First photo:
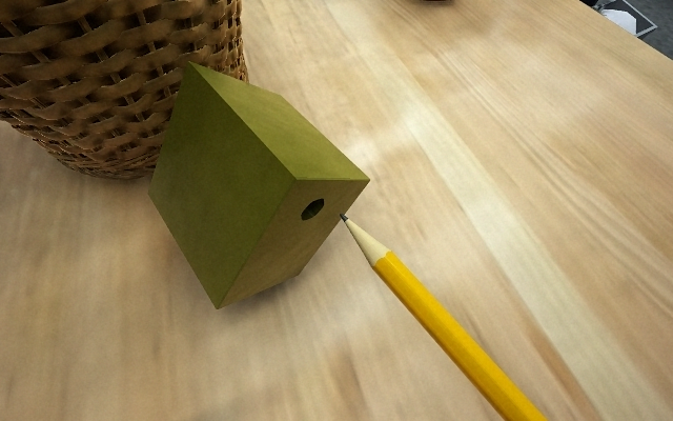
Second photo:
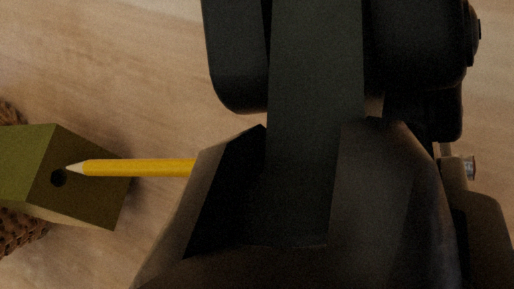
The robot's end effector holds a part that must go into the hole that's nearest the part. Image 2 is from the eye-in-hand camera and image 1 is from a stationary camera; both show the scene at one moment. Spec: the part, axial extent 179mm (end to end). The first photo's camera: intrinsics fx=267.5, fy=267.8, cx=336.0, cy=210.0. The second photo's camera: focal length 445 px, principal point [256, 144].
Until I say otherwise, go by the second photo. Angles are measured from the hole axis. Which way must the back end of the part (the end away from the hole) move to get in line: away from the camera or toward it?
Toward it
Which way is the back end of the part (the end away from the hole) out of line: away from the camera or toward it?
Away from the camera
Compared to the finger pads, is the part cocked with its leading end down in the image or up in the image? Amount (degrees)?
1 deg up
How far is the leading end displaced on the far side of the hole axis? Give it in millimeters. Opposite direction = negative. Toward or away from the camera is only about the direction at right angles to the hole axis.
-2.3
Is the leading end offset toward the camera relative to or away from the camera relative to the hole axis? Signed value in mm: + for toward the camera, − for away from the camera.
2.3
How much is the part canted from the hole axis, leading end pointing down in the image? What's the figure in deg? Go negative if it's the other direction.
1
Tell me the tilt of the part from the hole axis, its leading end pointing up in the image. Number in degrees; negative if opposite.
-1
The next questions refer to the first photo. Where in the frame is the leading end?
[340, 213]
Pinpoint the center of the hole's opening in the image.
[313, 209]
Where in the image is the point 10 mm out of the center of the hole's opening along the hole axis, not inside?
[333, 233]
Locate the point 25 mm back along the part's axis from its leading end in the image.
[398, 278]
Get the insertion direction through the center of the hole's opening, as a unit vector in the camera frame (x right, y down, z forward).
[-0.64, -0.68, 0.35]
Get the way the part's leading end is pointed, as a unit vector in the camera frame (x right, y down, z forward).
[-0.64, -0.71, 0.30]
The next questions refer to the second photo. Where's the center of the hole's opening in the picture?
[58, 178]
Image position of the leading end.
[63, 167]
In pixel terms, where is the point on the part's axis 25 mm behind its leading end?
[99, 167]
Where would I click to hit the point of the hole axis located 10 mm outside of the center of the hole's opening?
[71, 178]
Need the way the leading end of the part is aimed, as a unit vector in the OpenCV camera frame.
[-0.87, 0.03, 0.49]
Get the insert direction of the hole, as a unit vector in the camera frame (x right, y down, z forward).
[-0.84, 0.01, 0.55]
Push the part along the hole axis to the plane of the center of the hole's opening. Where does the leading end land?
[55, 167]
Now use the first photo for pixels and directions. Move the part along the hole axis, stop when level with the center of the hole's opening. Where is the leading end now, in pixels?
[327, 199]
